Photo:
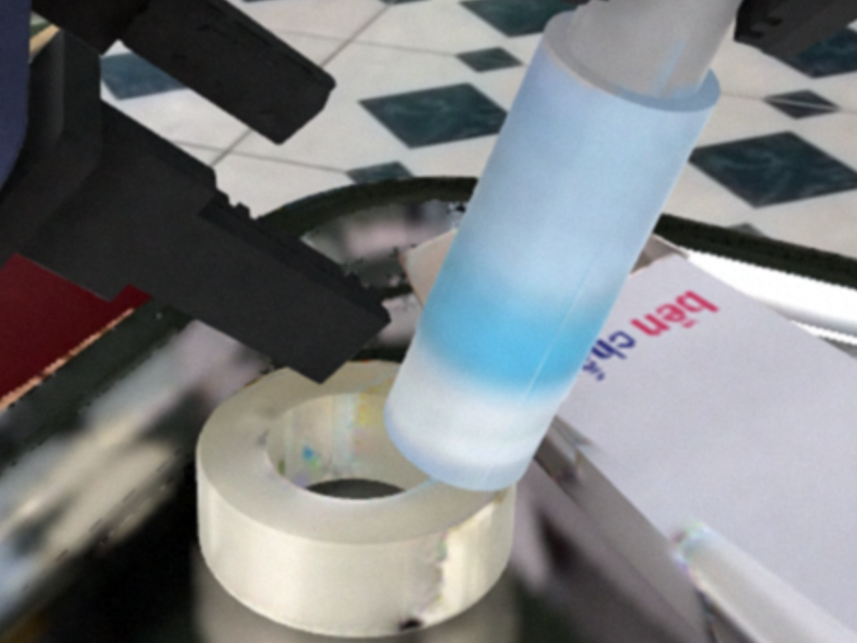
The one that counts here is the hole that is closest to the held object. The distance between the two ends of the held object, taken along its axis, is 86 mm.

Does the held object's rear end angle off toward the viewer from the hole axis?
Yes

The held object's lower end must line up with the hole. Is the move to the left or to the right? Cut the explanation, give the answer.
Left

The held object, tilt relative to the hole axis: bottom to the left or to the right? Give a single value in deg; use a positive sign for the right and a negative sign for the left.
-17

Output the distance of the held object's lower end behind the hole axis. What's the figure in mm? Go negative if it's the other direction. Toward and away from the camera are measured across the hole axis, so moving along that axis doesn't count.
-10.0

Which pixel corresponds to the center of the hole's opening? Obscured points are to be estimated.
(355, 444)

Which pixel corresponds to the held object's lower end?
(455, 434)

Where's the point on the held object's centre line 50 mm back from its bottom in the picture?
(590, 146)

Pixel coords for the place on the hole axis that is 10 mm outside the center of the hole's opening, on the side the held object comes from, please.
(356, 387)

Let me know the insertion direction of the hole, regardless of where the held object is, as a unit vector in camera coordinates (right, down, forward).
[0.04, 0.90, 0.44]

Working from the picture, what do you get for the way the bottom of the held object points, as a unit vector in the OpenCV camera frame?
[-0.23, 0.79, 0.57]

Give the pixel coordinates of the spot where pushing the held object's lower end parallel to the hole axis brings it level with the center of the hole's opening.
(453, 490)
